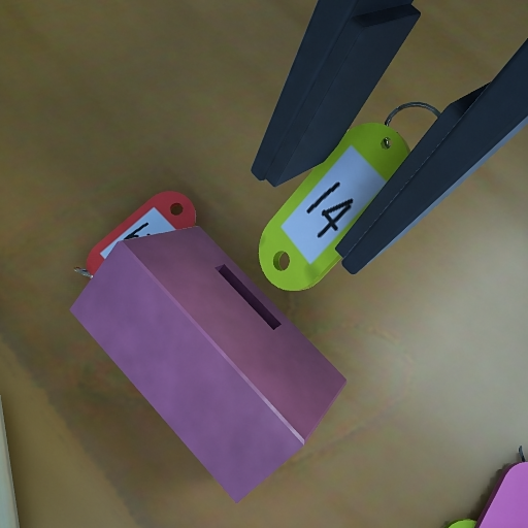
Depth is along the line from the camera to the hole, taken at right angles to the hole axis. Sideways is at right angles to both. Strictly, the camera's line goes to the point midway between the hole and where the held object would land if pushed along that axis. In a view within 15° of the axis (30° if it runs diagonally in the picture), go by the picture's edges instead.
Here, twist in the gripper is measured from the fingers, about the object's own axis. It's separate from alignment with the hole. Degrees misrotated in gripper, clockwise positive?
+15°
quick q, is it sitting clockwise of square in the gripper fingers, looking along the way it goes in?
yes
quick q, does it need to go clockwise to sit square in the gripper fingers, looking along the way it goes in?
no
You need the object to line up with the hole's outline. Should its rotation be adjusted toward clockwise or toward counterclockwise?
It should be adjusted toward counterclockwise.
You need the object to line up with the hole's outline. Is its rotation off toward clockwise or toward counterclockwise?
It's off toward clockwise.
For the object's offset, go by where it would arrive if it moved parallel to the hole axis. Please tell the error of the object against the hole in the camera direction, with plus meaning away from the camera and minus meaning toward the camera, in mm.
-2.7 mm
